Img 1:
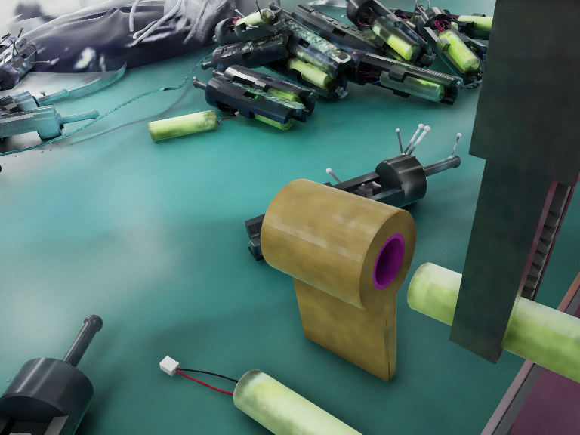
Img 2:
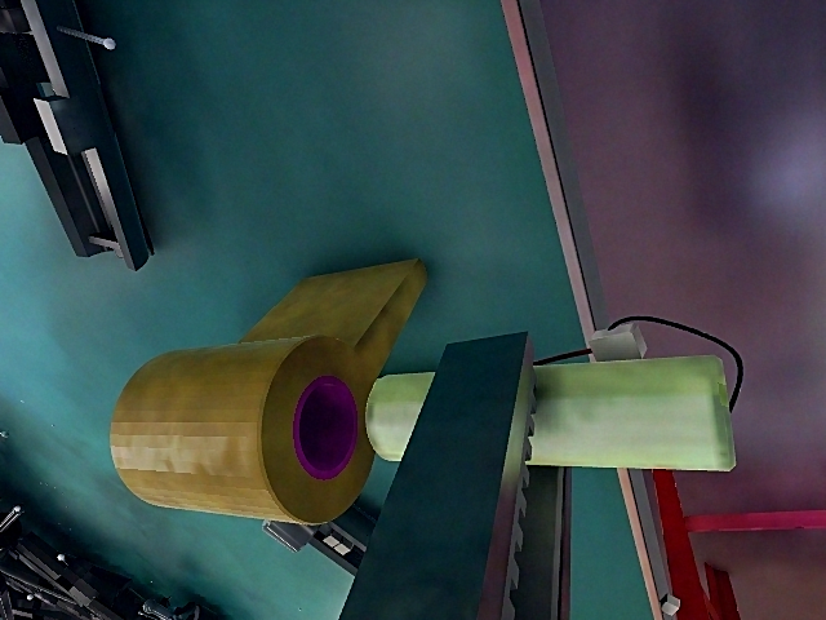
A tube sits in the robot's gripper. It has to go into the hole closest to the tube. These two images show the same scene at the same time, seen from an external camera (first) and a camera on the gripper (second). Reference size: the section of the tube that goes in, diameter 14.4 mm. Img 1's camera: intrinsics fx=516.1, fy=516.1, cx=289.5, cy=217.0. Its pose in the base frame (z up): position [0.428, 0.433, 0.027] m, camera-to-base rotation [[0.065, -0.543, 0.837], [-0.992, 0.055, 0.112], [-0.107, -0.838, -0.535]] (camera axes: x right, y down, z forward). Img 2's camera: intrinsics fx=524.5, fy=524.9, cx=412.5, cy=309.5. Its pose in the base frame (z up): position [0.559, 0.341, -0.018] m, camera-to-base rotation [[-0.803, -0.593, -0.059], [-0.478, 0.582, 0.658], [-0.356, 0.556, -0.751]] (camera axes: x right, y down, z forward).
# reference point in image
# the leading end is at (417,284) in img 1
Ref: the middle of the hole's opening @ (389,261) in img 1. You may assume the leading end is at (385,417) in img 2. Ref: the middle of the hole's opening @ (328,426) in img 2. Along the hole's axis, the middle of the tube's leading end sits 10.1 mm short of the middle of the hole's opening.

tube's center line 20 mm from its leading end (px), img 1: (483,311)
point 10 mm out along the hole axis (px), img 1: (419,273)
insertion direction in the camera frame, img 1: [-0.75, -0.29, 0.60]
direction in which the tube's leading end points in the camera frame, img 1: [-0.75, -0.29, 0.59]
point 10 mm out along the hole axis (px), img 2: (375,426)
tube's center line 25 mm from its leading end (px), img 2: (524,414)
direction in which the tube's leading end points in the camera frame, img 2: [-0.87, 0.11, 0.48]
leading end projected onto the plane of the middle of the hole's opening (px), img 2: (339,417)
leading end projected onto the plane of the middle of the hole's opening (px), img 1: (387,272)

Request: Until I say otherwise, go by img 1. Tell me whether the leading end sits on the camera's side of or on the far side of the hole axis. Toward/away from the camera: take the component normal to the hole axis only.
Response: far side

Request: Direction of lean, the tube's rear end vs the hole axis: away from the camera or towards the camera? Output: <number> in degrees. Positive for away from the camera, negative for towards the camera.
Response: 0.5
